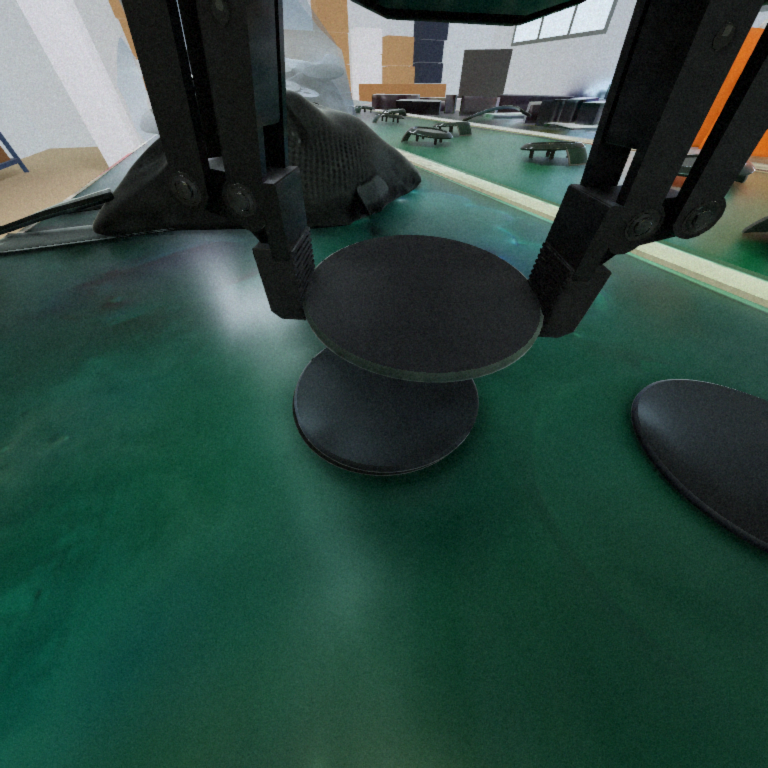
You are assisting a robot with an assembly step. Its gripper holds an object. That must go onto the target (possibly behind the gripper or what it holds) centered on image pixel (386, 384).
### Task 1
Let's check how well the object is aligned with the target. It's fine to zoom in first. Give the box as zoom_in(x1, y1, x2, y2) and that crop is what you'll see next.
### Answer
zoom_in(190, 180, 590, 580)
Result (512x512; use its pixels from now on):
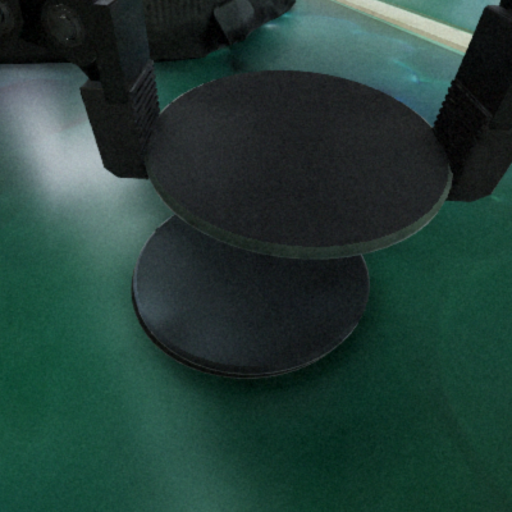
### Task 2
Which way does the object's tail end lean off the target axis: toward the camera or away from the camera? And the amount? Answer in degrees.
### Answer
toward, 5 deg
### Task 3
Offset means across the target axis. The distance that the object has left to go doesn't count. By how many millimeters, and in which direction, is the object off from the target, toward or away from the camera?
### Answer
4.6 mm away from the camera
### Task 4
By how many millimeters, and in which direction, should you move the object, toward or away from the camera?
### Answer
4.6 mm toward the camera
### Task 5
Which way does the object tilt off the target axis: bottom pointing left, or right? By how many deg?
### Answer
left, 1 deg
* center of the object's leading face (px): [294, 146]
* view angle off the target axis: 44 deg
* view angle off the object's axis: 57 deg
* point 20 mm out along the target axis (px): [252, 202]
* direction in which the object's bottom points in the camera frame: [-0.02, 0.62, 0.78]
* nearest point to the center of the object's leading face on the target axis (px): [253, 155]
